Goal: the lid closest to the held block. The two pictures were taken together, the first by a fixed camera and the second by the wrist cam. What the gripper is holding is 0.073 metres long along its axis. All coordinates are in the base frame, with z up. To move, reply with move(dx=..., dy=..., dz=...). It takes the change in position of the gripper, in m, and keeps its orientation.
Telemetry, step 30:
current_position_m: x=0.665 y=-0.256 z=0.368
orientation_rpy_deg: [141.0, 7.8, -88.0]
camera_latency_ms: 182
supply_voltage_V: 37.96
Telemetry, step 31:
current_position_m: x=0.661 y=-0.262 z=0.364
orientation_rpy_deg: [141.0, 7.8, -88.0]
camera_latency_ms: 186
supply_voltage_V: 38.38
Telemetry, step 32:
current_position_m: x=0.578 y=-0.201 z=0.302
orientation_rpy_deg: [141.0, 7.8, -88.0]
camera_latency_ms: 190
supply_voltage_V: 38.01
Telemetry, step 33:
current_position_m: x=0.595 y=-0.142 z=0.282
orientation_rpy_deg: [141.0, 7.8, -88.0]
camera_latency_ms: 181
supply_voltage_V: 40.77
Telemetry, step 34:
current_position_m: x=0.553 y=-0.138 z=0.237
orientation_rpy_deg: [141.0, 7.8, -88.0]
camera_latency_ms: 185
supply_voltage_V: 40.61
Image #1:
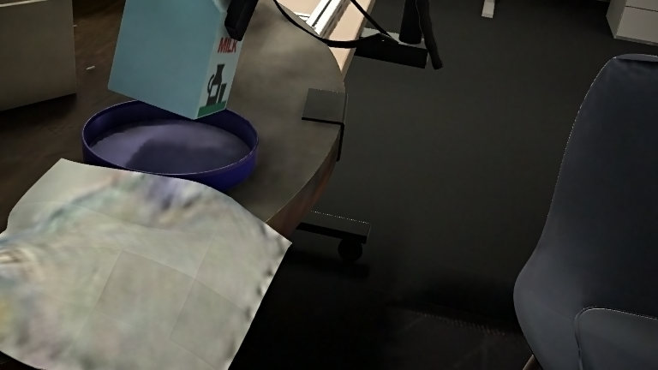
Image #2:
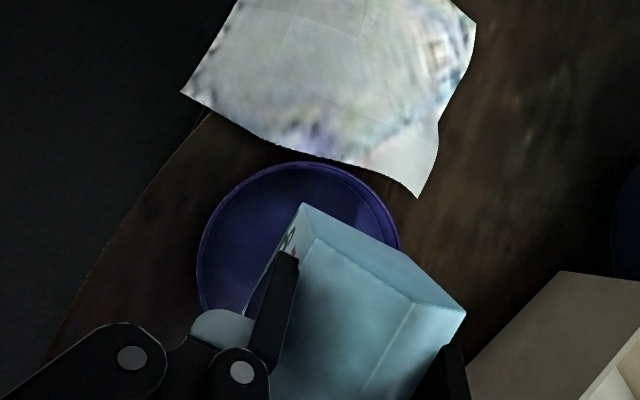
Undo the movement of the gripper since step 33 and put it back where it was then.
move(dx=0.042, dy=-0.004, dz=0.045)

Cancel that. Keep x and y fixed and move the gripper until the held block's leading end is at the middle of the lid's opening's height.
move(dx=0.000, dy=0.000, dz=-0.017)
